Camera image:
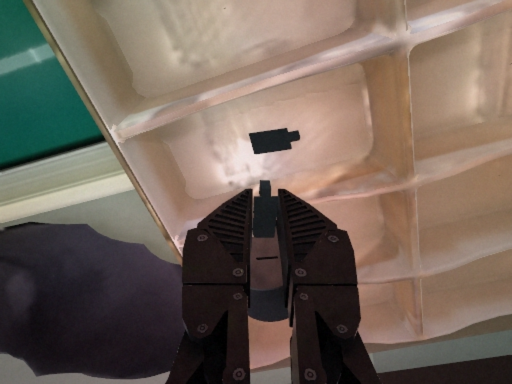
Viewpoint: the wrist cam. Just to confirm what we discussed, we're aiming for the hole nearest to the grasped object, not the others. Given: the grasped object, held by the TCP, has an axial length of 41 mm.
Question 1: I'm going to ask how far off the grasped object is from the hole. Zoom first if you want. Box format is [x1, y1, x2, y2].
[200, 160, 310, 270]
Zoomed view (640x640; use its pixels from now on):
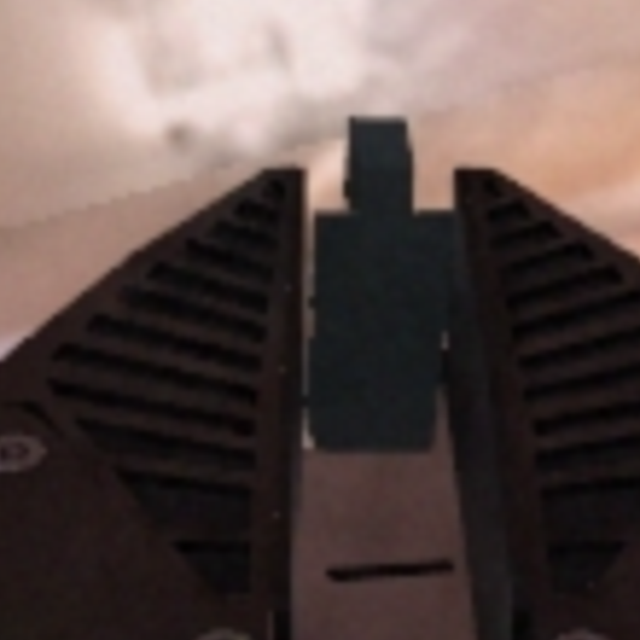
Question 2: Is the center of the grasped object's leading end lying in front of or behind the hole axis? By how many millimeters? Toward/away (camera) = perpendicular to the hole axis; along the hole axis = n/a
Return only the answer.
Behind, 0.2 mm
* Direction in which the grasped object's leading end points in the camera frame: [-0.02, 0.85, 0.52]
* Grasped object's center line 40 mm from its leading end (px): (385, 137)
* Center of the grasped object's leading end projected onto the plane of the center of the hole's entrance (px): (391, 569)
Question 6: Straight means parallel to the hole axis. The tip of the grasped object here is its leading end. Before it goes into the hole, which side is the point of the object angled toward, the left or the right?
It's angled toward the left.
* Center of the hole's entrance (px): (390, 571)
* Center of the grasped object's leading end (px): (370, 454)
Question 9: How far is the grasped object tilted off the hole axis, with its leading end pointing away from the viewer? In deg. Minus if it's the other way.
+1.8
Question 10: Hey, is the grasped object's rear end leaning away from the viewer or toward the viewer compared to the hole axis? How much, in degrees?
Toward, 1.8 degrees
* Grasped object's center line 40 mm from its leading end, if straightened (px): (315, 137)
